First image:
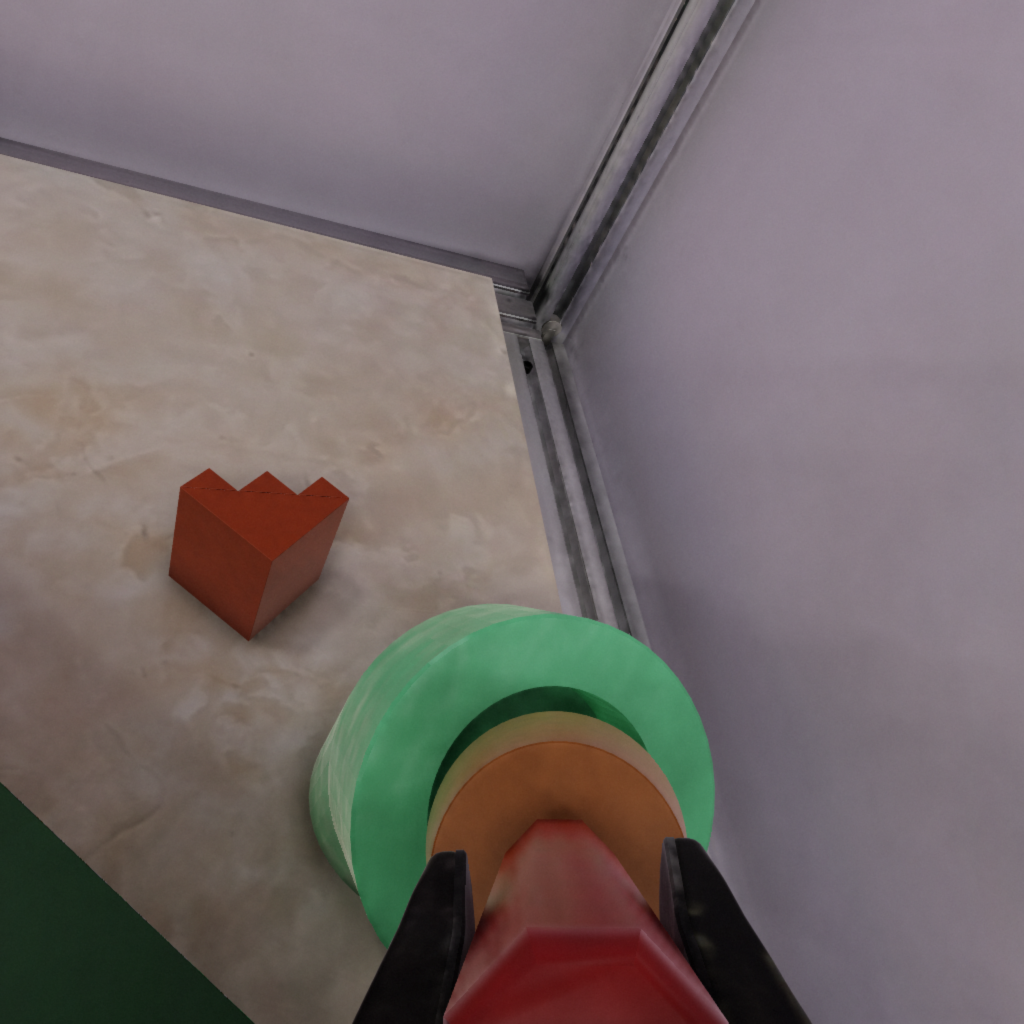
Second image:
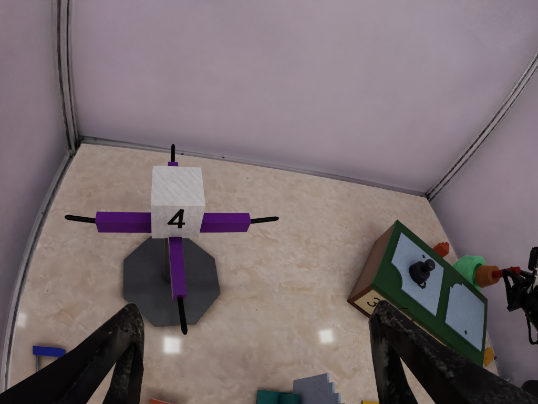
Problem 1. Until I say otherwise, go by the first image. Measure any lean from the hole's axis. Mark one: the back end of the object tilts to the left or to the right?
left
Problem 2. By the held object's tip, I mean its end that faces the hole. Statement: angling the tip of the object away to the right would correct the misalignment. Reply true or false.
false
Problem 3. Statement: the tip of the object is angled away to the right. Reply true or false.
true
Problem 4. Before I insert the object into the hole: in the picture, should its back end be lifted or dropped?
Dropped
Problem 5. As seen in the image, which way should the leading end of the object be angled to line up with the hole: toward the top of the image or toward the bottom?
top
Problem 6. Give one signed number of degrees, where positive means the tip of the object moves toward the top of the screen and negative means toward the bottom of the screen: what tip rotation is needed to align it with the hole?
14
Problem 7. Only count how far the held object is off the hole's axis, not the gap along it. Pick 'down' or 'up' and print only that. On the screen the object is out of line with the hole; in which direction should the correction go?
up
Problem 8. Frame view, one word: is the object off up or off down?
down
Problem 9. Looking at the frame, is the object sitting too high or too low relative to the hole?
Too low
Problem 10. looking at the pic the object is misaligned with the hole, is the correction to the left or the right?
to the right
